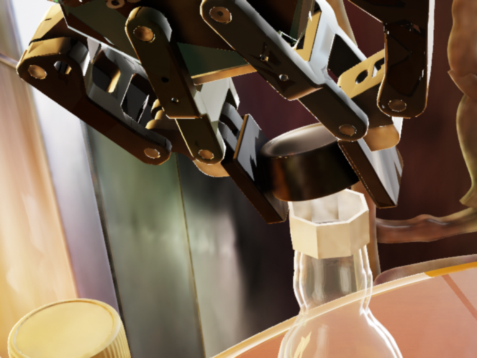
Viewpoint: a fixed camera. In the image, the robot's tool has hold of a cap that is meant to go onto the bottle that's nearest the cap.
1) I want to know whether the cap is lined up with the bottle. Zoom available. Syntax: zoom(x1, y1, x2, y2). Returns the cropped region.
zoom(260, 110, 410, 260)
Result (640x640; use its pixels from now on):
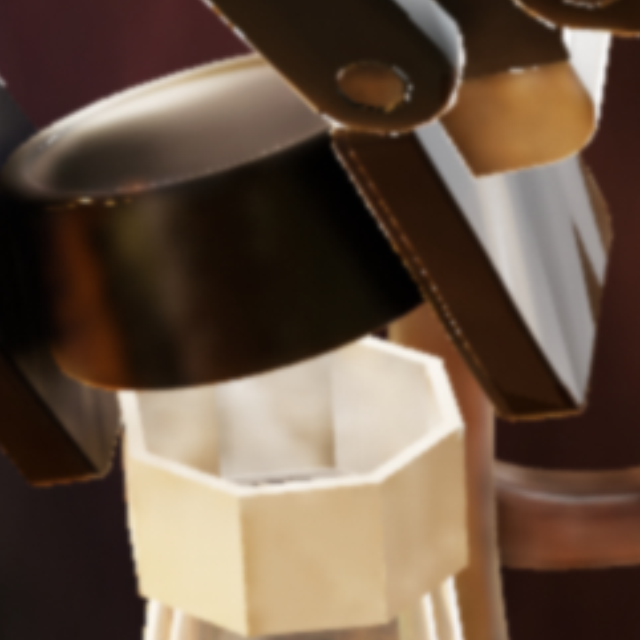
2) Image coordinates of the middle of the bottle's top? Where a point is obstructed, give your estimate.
(287, 406)
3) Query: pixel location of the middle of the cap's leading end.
(256, 309)
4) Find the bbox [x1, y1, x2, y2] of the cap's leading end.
[57, 224, 462, 399]
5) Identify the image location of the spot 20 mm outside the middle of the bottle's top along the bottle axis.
(274, 193)
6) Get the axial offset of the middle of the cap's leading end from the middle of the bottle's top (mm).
10.6 mm
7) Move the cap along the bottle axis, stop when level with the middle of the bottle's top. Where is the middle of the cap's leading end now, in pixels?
(263, 420)
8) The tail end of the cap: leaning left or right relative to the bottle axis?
left
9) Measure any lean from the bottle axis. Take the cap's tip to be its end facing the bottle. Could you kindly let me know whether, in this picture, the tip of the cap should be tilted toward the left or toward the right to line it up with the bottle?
The tip should be tilted toward the left.
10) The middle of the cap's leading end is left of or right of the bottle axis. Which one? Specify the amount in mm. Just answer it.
left, 2.1 mm
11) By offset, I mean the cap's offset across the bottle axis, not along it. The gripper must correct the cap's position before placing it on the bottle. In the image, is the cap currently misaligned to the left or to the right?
To the left
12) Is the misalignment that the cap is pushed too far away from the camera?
No
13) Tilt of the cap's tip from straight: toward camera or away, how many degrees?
Toward, 8.5°
